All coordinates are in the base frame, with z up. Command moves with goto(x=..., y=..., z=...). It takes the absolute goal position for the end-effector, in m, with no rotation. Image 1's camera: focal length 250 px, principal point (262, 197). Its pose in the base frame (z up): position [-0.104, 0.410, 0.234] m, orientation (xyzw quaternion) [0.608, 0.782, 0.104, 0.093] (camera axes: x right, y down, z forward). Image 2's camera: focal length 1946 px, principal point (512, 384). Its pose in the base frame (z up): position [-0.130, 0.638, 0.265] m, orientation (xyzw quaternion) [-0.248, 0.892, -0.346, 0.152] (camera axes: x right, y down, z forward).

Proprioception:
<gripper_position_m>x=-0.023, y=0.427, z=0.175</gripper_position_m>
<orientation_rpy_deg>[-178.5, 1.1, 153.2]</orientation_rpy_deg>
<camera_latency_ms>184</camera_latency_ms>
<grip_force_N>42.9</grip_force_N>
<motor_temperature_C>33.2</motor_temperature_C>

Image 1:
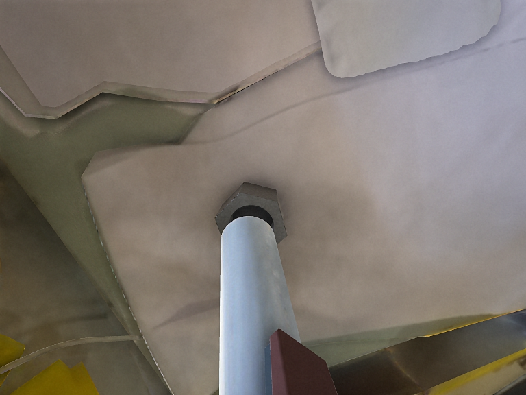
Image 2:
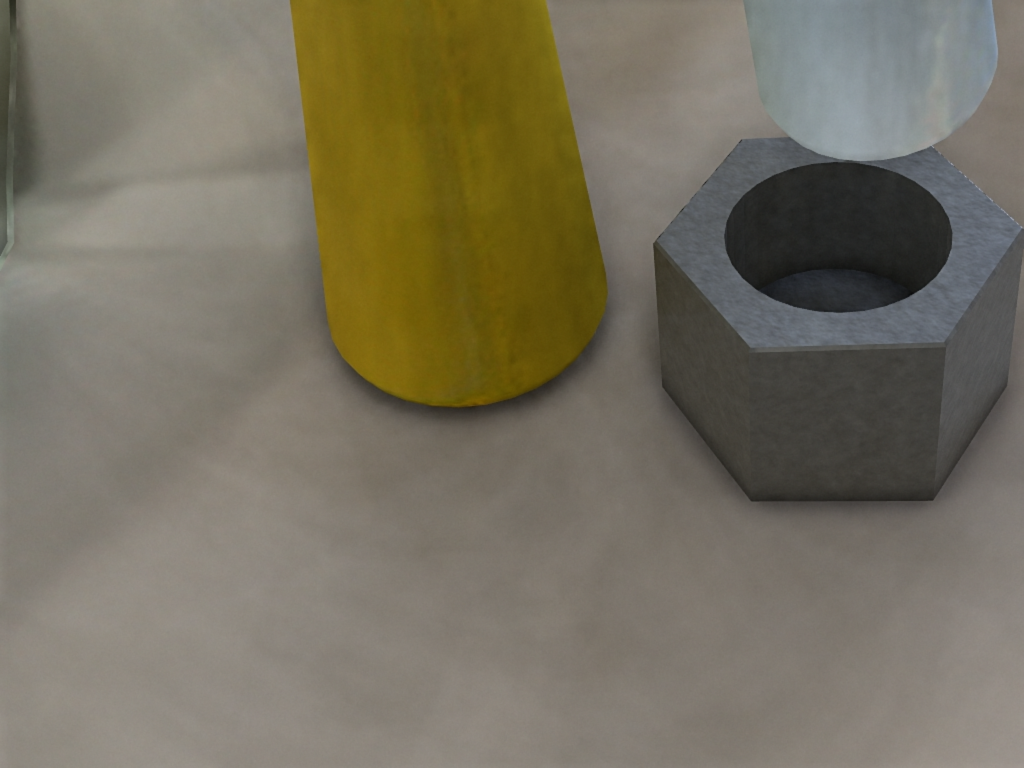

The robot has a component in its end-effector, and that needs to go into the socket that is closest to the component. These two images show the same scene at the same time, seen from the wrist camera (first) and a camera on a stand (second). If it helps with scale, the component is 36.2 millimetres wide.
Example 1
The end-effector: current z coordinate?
0.175

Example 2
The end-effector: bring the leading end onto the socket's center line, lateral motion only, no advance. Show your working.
Now at x=-0.023, y=0.427, z=0.175
Move by x=0.005, y=0.002, z=0.000
x: -0.023 + 0.005 = -0.018
y: 0.427 + 0.002 = 0.429
z: 0.175 + 0.000 = 0.175
Final answer: goto(x=-0.018, y=0.429, z=0.175)

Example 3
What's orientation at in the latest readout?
[-178.5, 1.1, 153.2]
